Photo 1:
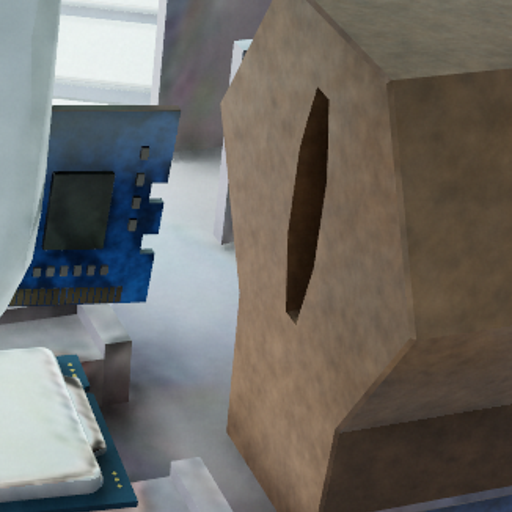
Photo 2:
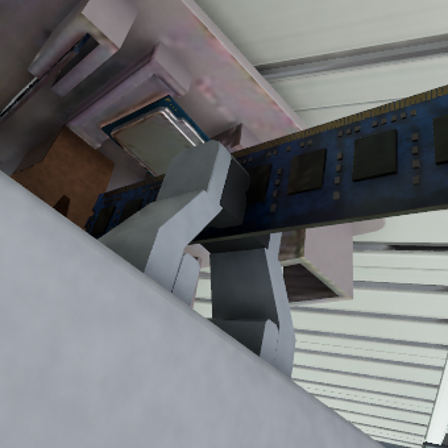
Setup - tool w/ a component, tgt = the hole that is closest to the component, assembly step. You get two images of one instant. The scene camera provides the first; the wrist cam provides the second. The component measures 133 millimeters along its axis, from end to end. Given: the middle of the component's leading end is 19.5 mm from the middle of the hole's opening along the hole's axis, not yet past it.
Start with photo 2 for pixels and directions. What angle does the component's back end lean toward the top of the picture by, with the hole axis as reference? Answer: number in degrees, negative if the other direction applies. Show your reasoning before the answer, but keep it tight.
Leading end at (86, 226)
50 mm back along its center line: (181, 204)
If it were straight, that would be at (178, 188)
The difference has a component of 15.1 px toward the bottom of the picture
At about 3.27 px/mm, that's 15.1 / 3.27 = 4.6 mm
Its back end leans asin(4.6 / 50) = 5° that way, so its leading end points toward the top of the picture
Answer: -5
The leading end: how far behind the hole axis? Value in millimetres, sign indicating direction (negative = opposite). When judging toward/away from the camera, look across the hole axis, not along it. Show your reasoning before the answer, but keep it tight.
Photo 2: leading end at (86, 226), hole at (51, 230)
Photo 1: leading end at (161, 206), hole at (306, 210)
Let g be the gap along the axis, d the offset away from photo 2's camera, and s the offset downward in photo 2
s ≈ 3.9 mm
In photo 2 it looks 12.8 mm out along the axis: 0.54 g + 0.84 d - 0.02 s = 12.8
In photo 1 it looks 19.3 mm out along the axis: 0.91 g + 0.39 d + 0.13 s = 19.3
Solving: g = 19.4 mm, d = 2.8 mm
Answer: 2.8
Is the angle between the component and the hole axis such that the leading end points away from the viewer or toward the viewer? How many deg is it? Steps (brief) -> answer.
Leading end at (86, 226)
50 mm back along its center line: (181, 204)
If it were straight, that would be at (178, 188)
The difference has a component of 3.0 px toward the viewer
At about 2.1 px/mm, that's 3.0 / 2.1 = 1.4 mm
Its back end leans asin(1.4 / 50) = 2° that way, so its leading end points away from the viewer
Answer: away, 2°
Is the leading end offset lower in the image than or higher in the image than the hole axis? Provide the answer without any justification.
lower
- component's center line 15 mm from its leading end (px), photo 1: (55, 208)
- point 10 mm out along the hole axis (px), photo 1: (239, 218)
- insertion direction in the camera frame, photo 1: [0.93, -0.13, 0.34]
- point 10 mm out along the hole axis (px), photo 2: (64, 224)
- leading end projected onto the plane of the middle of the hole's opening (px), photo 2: (60, 236)
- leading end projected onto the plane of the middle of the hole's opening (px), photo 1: (292, 191)
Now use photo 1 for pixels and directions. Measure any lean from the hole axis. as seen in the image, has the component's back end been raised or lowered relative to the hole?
it's been raised.
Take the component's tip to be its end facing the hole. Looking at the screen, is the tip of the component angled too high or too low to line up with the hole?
Too low
